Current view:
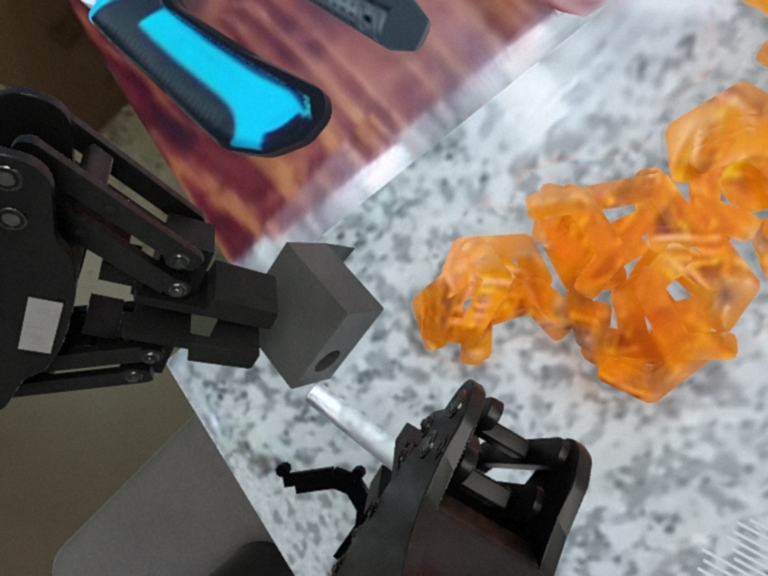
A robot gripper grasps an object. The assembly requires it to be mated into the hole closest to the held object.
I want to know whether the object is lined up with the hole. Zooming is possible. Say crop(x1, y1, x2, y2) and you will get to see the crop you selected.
crop(250, 320, 420, 490)
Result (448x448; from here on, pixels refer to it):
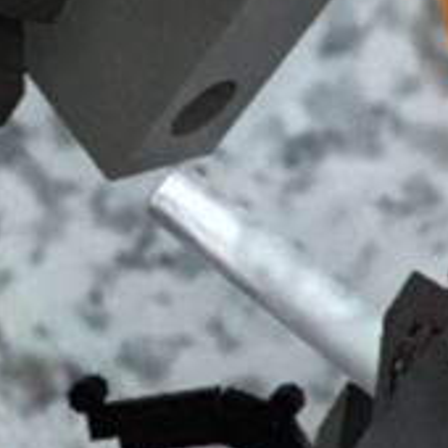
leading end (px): (169, 192)
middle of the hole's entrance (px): (204, 108)
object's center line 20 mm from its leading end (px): (295, 291)
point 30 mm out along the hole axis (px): (354, 295)
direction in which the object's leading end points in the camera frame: [-0.78, -0.53, 0.32]
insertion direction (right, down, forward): [-0.62, -0.68, 0.38]
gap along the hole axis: 5.3 mm
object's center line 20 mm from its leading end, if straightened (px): (267, 319)
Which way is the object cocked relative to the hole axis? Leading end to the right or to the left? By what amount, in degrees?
13° left
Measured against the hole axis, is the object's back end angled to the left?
no
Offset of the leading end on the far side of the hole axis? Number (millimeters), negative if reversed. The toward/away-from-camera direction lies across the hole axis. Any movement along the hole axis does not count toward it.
1.0
